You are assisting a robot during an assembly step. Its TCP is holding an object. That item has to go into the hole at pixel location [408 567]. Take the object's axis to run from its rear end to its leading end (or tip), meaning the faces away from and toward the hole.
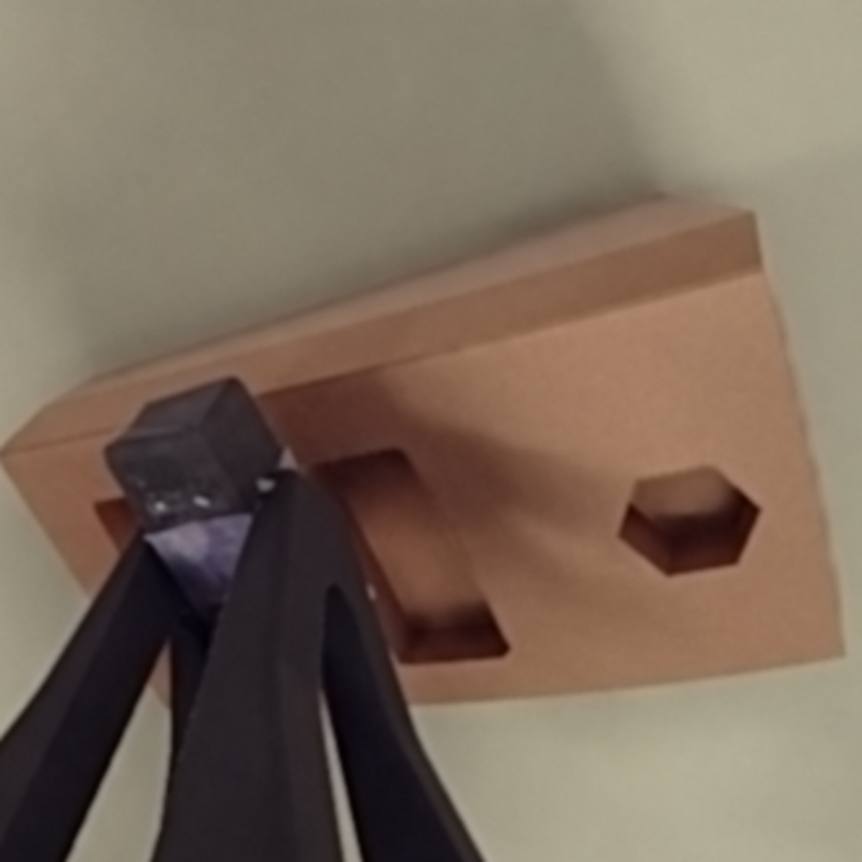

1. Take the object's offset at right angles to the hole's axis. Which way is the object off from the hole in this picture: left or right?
left
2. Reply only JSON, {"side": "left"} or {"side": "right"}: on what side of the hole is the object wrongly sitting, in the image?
{"side": "left"}
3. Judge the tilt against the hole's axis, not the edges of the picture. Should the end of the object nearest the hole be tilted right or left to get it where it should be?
right
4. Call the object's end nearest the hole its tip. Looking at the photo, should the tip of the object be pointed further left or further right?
It should be pointed further right.
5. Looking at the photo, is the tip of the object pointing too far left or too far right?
It's pointing too far left.
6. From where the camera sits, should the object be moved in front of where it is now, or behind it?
behind
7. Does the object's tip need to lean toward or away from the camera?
It needs to lean toward the camera.
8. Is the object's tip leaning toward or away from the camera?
It's leaning away from the camera.
